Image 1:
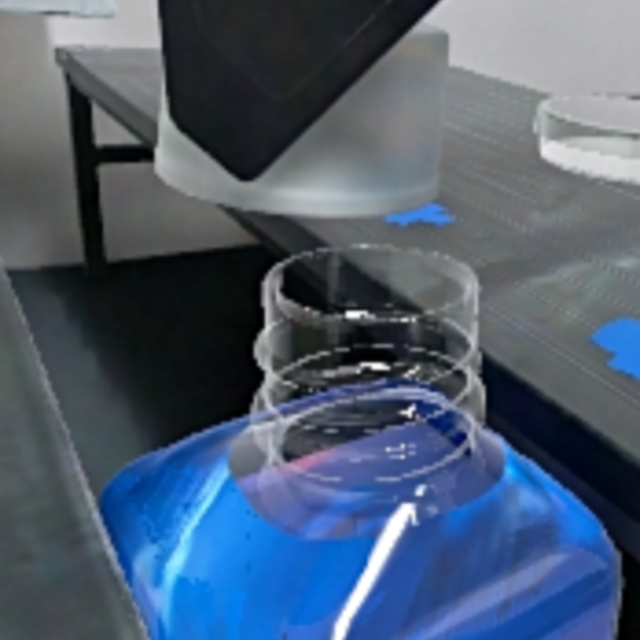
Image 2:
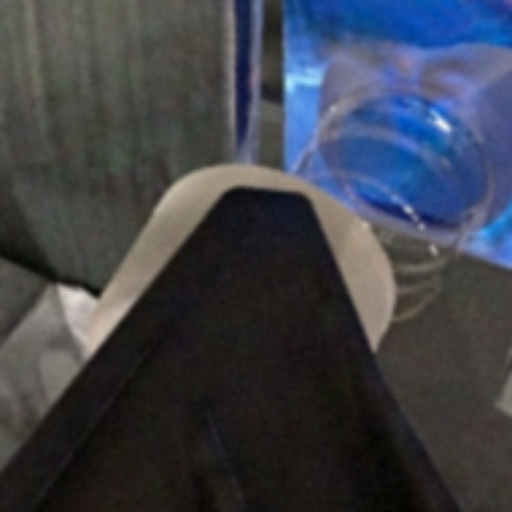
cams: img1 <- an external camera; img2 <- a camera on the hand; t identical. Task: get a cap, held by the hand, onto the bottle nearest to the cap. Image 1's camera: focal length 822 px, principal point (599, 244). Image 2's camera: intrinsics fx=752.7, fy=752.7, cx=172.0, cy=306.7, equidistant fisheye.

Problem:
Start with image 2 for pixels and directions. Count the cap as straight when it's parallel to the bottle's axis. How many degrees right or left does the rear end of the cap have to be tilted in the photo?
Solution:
4.6° left.
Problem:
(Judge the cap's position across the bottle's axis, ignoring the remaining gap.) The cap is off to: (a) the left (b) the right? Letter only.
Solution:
a
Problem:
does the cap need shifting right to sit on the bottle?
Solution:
yes
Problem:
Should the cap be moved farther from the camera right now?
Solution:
Yes
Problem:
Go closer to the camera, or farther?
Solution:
Farther.
